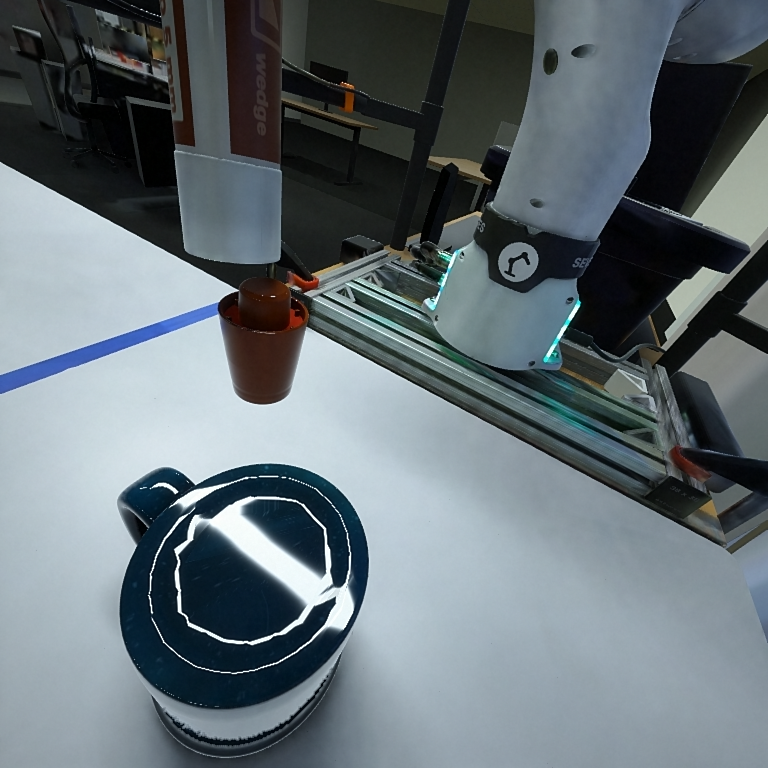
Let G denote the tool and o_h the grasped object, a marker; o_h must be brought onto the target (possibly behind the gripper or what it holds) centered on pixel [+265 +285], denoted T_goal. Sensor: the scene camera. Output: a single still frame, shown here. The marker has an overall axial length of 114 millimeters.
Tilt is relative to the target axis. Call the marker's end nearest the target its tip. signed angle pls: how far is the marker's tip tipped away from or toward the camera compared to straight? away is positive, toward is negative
-11°
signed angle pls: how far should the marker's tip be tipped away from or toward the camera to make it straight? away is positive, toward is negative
+11°
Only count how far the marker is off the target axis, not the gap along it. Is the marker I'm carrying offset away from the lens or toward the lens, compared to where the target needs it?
It's offset away from the lens.
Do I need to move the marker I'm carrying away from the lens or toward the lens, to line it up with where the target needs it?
I need to move it toward the lens.
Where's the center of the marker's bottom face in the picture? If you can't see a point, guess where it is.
(234,254)
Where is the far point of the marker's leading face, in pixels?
(236,246)
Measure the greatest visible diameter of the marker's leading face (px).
96 px
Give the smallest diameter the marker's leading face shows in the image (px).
17 px
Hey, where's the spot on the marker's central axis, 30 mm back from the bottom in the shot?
(226,66)
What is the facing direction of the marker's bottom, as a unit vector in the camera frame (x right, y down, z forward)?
[-0.16, 0.87, 0.47]
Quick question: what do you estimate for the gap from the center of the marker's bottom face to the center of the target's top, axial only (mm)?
4.0 mm
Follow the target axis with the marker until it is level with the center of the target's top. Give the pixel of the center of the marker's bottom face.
(235,272)
